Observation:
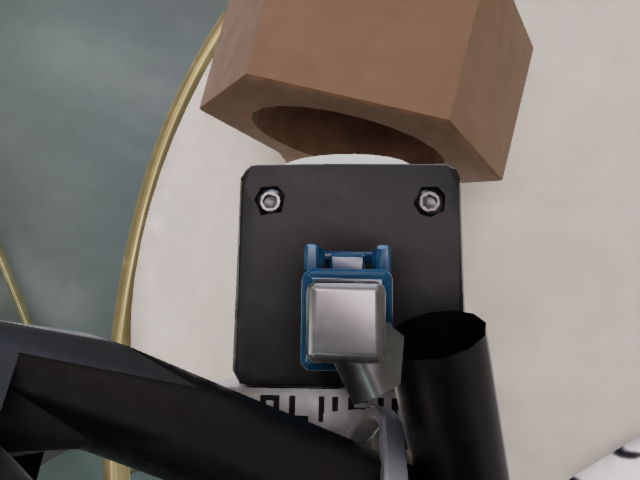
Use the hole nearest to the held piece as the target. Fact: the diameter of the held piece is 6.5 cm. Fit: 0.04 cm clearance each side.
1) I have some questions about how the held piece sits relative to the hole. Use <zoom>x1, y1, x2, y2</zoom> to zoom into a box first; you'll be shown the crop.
<zoom>120, 0, 490, 370</zoom>
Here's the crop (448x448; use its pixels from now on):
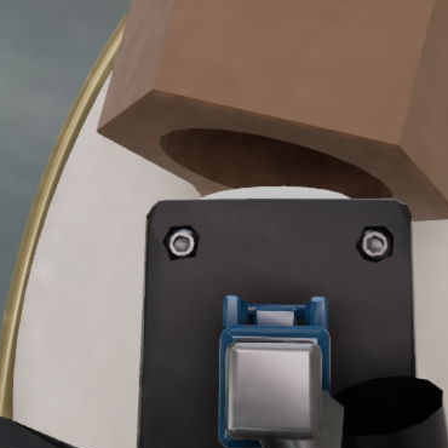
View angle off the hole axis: 76 degrees
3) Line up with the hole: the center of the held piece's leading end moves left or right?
Left
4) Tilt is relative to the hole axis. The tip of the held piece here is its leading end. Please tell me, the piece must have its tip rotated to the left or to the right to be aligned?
To the right.
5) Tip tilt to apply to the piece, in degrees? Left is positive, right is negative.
-14°
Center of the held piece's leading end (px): [273, 205]
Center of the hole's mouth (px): [274, 175]
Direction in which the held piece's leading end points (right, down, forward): [0.00, -1.00, 0.08]
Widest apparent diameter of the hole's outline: 241 px
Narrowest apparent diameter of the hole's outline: 60 px
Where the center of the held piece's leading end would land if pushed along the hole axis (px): [278, 185]
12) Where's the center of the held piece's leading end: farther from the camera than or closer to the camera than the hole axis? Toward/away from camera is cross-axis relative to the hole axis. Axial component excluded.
Farther
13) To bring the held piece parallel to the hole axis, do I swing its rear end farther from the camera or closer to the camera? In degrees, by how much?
Farther, 1 degree
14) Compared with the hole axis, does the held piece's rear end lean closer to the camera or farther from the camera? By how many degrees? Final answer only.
Closer, 1 degree
